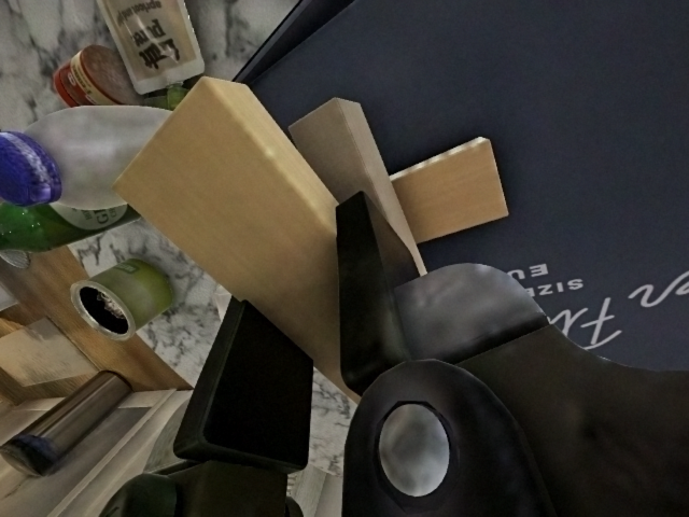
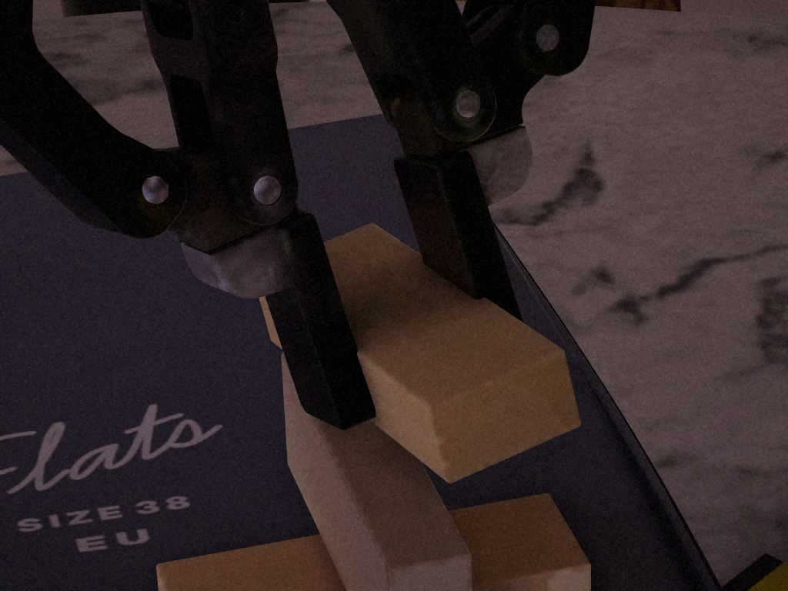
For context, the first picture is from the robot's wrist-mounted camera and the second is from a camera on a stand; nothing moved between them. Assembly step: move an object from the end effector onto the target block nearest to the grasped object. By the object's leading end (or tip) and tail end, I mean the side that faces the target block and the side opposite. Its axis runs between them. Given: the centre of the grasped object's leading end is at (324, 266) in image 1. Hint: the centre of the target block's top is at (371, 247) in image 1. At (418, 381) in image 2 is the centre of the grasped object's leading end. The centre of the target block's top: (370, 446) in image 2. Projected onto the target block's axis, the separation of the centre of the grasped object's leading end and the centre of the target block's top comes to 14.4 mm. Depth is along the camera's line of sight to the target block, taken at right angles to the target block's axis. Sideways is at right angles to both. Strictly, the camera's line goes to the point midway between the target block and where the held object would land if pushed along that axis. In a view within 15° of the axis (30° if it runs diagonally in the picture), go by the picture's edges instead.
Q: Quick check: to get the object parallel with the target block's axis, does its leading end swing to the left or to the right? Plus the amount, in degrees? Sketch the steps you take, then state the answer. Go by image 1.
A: Leading end at (324, 266)
10 mm back along its center line: (318, 290)
If it were straight, that would be at (309, 288)
The difference has a component of 9.4 px to the right
At about 4.7 px/mm, that's 9.4 / 4.7 = 2.0 mm
Its tail end leans asin(2.0 / 10) = 12° that way, so its leading end points to the left
Final answer: 12 degrees right

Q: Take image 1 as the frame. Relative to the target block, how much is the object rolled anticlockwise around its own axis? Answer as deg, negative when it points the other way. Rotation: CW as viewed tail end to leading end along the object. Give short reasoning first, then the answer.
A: Across its leading end, its midline runs from (202, 129) to (405, 355)
Matched to the target block, that would run from (227, 108) to (384, 362)
So it's rolled about 10° anticlockwise
Final answer: 10

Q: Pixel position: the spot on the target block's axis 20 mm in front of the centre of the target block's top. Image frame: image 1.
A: (355, 285)

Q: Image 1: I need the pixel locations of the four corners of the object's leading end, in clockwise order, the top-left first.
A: (245, 82), (444, 338), (369, 370), (166, 169)

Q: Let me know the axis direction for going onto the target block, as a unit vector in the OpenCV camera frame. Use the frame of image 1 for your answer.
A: [0.27, -0.44, 0.86]

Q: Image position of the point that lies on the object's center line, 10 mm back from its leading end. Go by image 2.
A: (405, 331)

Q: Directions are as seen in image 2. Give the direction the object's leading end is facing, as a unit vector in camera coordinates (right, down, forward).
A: [0.23, 0.88, 0.42]

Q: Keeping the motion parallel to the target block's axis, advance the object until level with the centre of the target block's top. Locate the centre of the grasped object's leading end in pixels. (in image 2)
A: (420, 451)

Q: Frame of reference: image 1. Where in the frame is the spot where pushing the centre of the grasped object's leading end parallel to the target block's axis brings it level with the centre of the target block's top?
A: (341, 242)

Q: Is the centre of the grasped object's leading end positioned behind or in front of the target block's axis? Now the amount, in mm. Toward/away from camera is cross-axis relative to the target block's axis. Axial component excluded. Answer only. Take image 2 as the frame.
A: 2.3 mm in front

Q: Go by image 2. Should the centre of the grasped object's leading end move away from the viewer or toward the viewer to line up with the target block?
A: away
